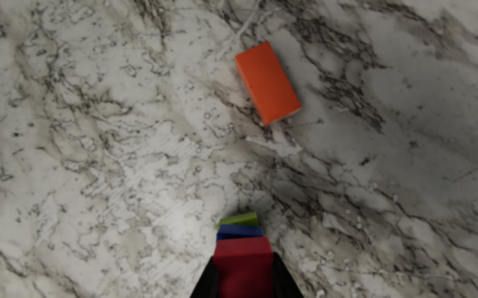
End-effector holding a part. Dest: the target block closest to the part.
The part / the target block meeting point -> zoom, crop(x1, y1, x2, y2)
crop(190, 198, 290, 298)
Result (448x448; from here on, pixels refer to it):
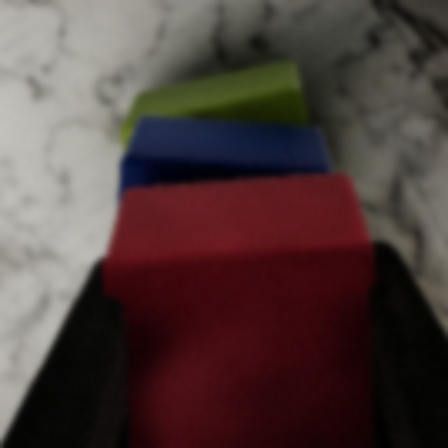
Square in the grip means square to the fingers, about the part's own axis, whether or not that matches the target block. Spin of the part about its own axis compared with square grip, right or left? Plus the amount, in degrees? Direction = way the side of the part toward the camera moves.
left, 1°
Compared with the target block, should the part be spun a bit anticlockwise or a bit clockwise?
clockwise
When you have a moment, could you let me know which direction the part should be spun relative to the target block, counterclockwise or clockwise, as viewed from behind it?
Clockwise
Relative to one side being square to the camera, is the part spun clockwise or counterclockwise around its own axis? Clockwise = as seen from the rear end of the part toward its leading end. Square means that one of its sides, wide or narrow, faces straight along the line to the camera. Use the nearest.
counterclockwise
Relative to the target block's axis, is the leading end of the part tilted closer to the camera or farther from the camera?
closer
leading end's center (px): [245, 289]
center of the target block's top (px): [221, 277]
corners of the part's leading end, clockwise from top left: [122, 185], [351, 168], [371, 394], [140, 410]
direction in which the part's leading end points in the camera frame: [0.02, 0.02, 1.00]
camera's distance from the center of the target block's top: 11.6 cm
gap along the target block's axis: 2.8 mm
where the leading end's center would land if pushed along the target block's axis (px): [245, 276]
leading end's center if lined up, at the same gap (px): [221, 290]
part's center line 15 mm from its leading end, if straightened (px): [245, 378]
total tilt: 3°
